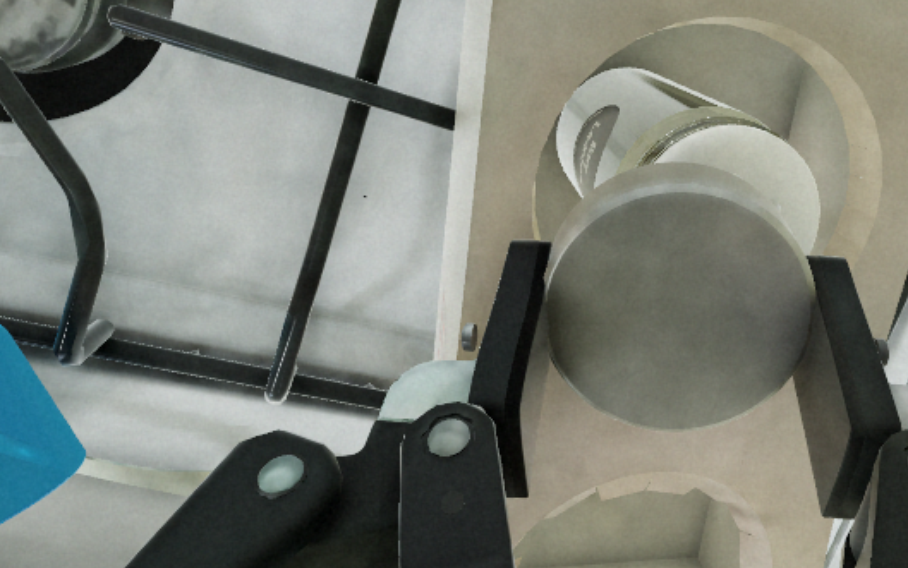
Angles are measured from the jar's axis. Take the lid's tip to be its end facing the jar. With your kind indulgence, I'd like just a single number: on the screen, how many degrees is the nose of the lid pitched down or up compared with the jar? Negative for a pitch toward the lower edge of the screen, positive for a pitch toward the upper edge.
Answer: +2.1°
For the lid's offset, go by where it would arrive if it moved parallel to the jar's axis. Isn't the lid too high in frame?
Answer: No
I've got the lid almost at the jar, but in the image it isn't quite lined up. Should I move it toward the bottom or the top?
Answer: top
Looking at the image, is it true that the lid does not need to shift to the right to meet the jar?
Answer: No
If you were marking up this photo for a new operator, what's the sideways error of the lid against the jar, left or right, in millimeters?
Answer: Left, 17 mm
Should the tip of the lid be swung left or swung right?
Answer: It should be swung left.
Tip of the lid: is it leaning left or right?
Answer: Right.
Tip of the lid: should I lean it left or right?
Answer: Left.
